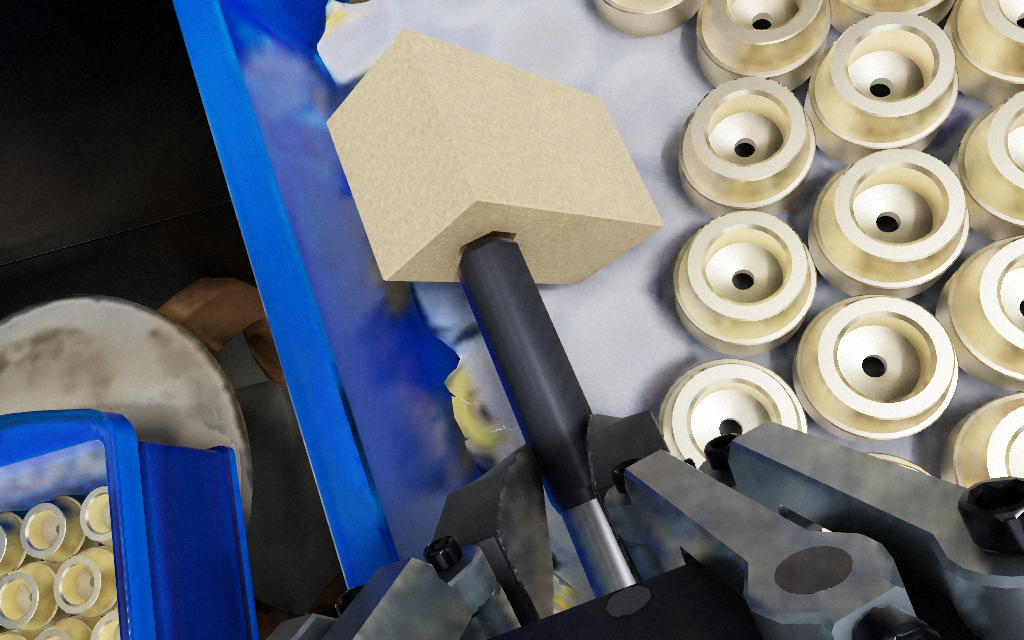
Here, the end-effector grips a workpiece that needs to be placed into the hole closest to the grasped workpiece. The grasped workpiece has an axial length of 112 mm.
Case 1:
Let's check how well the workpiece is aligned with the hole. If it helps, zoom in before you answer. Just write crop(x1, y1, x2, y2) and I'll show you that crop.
crop(330, 190, 610, 470)
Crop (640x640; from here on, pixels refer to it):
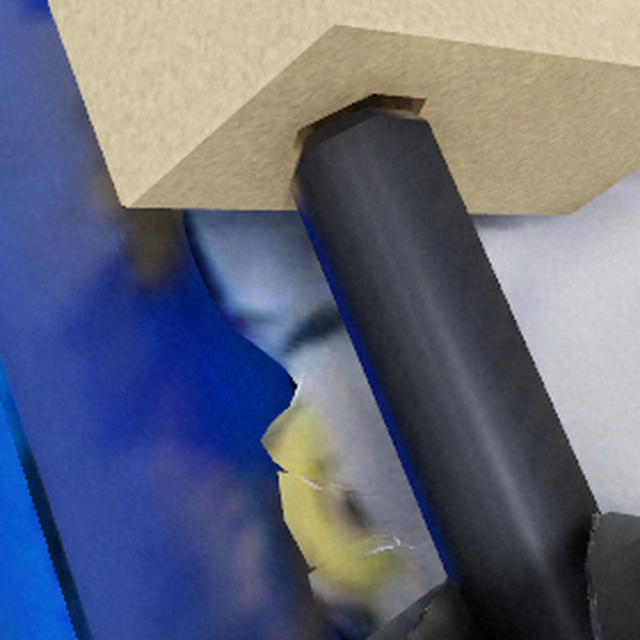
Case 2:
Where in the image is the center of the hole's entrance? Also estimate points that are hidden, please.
(355, 133)
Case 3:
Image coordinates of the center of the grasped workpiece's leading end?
(351, 138)
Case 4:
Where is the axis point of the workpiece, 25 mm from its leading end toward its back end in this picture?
(437, 341)
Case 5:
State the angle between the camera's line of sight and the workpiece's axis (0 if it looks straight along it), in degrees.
67
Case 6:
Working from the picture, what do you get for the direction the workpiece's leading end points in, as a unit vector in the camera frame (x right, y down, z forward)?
[-0.37, -0.88, 0.30]
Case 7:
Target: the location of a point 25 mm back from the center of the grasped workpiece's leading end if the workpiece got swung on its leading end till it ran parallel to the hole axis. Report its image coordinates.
(435, 342)
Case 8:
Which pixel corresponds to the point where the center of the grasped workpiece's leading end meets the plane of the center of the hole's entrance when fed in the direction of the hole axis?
(347, 129)
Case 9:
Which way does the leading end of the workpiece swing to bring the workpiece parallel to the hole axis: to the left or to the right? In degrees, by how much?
1° right
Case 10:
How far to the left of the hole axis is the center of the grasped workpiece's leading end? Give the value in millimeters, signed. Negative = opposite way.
0.7
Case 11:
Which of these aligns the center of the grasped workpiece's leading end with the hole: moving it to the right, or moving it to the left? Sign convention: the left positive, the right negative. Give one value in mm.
-0.7
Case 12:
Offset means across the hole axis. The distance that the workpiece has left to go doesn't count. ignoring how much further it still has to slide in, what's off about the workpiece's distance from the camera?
it's too close
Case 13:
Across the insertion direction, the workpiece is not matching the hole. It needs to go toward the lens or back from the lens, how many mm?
Back from the lens, 1.9 mm.
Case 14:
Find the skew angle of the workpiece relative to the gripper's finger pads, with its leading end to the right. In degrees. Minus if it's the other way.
-1
